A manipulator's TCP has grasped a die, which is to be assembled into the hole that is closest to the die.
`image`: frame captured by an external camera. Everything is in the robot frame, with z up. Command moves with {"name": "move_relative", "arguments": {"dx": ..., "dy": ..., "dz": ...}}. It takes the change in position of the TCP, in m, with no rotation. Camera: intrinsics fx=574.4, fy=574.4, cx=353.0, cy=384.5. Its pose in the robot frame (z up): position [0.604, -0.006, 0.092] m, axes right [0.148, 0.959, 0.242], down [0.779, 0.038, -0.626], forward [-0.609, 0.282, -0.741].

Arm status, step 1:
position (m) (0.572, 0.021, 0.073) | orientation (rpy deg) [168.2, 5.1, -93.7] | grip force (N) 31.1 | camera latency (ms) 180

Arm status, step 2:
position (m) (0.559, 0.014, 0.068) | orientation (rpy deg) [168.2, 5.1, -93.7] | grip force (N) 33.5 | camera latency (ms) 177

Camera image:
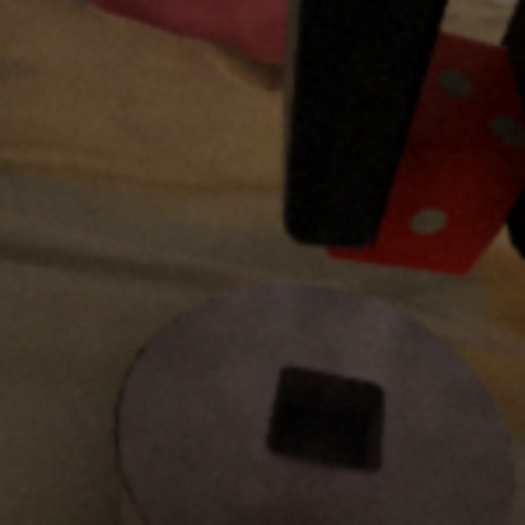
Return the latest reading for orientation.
[168.2, 5.1, -93.7]
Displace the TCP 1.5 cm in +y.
{"name": "move_relative", "arguments": {"dx": 0.000, "dy": 0.015, "dz": 0.000}}
